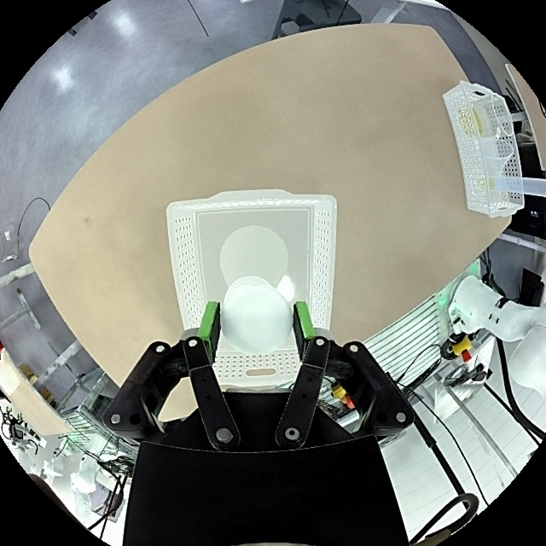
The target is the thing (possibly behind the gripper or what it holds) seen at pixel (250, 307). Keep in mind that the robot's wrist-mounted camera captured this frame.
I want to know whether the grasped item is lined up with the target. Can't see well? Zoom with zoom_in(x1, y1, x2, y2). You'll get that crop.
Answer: zoom_in(200, 260, 320, 380)
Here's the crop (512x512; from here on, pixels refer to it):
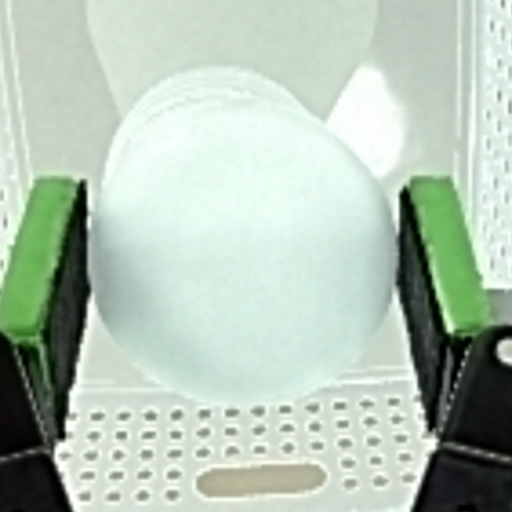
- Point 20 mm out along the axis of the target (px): (214, 251)
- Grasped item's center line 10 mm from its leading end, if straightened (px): (242, 274)
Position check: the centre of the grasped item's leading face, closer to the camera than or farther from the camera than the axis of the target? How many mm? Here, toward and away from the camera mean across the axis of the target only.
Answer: Farther, 0.4 mm
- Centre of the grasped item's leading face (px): (242, 245)
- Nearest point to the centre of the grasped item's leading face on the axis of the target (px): (215, 242)
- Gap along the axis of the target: 16.8 mm
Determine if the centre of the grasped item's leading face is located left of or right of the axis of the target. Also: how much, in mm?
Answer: Right, 5.0 mm
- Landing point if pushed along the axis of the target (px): (243, 203)
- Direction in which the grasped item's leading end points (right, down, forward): [-0.07, 0.00, 1.00]
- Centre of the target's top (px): (217, 200)
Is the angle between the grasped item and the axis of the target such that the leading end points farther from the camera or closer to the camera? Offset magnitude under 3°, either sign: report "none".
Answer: Farther
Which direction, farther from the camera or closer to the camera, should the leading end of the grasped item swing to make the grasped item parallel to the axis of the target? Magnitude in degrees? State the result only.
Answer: Closer, 17°
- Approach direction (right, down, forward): [-0.06, -0.30, 0.95]
